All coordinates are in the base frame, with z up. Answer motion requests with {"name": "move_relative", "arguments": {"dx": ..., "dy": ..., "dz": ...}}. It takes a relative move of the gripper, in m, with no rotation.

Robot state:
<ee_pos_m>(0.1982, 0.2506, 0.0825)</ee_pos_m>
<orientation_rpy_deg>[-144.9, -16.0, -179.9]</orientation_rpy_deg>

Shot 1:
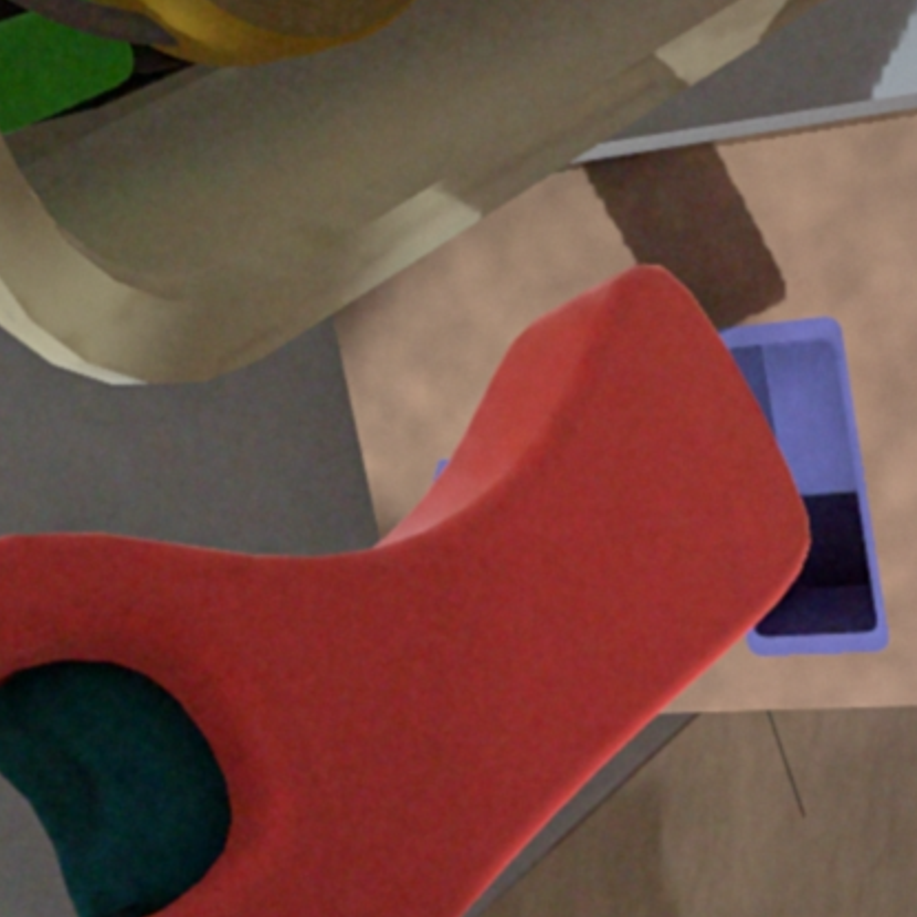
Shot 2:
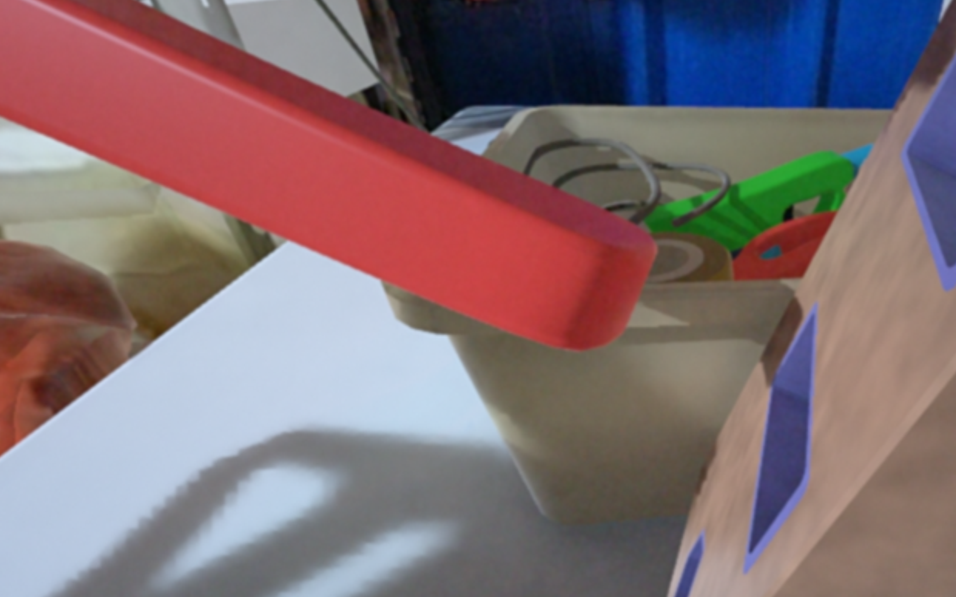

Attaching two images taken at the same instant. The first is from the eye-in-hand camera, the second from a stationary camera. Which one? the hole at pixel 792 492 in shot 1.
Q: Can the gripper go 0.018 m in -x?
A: {"name": "move_relative", "arguments": {"dx": -0.0180, "dy": 0.0000, "dz": 0.0000}}
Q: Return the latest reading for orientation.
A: [-144.9, -16.0, -179.9]
